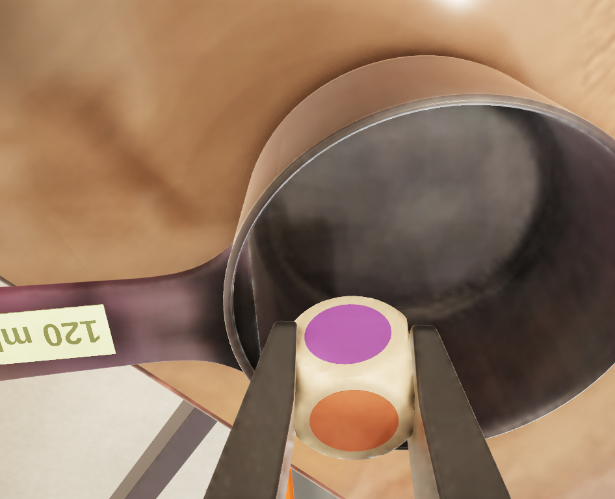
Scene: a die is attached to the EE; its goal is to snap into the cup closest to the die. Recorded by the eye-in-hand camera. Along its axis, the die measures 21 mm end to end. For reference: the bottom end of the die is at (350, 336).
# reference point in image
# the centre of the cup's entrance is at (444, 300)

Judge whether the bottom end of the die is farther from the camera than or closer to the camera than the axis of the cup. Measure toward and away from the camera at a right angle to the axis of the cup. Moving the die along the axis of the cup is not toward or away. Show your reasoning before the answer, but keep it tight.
Leading end at (350, 336), cup at (444, 300)
Gap along the axis ≈ 1.7 mm
Pushed straight in, it lands at (349, 331)
Its miss has a component of 3.3 px farther from the camera
Scale that way ≈ 4.08 px/mm
Offset = 3.3 / 4.08 = 0.8 mm
Final answer: farther
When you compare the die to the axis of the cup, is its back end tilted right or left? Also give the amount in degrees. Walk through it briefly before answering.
Leading end at (350, 336)
20 mm back along its center line: (354, 416)
If it were straight, that would be at (366, 411)
The difference has a component of 13.3 px left
At about 5.89 px/mm, that's 13.3 / 5.89 = 2.3 mm
Its back end leans asin(2.3 / 20) = 7° that way, so its leading end points right
Final answer: left, 7°
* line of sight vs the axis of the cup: 39°
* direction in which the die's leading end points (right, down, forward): [0.05, -0.58, 0.82]
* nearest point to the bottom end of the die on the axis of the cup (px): (446, 306)
